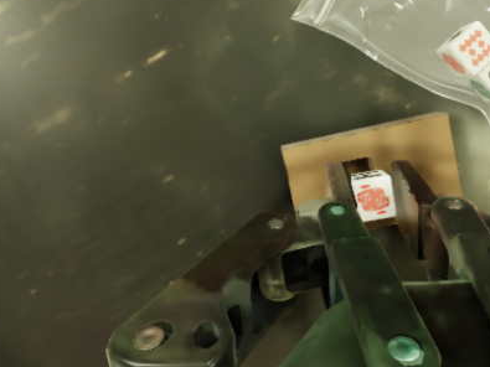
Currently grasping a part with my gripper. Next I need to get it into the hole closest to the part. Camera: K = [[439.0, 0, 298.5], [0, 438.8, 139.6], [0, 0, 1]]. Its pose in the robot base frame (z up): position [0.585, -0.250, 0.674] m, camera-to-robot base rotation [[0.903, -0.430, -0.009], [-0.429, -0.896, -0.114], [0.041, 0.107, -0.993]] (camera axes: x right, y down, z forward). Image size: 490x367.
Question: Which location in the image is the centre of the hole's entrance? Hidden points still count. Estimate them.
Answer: (354, 181)
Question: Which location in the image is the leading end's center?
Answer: (365, 191)
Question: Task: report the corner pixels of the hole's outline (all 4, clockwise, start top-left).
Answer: (329, 165), (370, 155), (379, 197), (337, 206)
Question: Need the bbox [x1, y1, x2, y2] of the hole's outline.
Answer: [329, 155, 379, 206]
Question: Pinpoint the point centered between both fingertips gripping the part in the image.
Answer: (366, 184)
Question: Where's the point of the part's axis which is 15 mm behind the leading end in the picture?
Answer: (373, 199)
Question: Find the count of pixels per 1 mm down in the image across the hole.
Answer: 2.4
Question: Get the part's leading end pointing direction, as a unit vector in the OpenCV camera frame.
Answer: [-0.04, -0.08, 1.00]
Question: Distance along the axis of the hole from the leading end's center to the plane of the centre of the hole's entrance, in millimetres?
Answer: Hard to tell from nearly end-on: probably 0 to 13 mm. A side view would help.
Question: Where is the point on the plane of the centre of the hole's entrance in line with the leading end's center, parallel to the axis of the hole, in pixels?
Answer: (365, 190)
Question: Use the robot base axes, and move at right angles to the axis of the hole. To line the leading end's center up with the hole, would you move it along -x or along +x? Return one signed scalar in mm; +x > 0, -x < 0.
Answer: -2.5
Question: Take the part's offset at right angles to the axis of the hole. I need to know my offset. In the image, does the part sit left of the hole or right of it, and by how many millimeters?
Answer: Right of it, 4.6 mm
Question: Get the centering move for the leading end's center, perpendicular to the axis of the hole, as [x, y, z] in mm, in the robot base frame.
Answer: [-2.5, 5.6, 0.0]
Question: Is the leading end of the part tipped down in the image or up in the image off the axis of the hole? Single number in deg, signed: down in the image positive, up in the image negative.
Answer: 1
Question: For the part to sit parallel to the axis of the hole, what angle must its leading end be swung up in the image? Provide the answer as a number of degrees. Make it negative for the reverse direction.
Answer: 1
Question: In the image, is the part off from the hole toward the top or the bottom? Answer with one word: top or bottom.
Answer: bottom
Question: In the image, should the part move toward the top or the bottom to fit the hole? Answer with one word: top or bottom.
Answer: top
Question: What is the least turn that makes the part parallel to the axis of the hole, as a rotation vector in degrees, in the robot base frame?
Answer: [1, 0, 0]
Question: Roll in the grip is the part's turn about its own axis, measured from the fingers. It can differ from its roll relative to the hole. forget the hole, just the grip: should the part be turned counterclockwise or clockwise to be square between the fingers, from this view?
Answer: clockwise
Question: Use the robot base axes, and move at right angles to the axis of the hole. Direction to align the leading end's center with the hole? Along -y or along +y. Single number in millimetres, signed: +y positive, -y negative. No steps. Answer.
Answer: 5.6
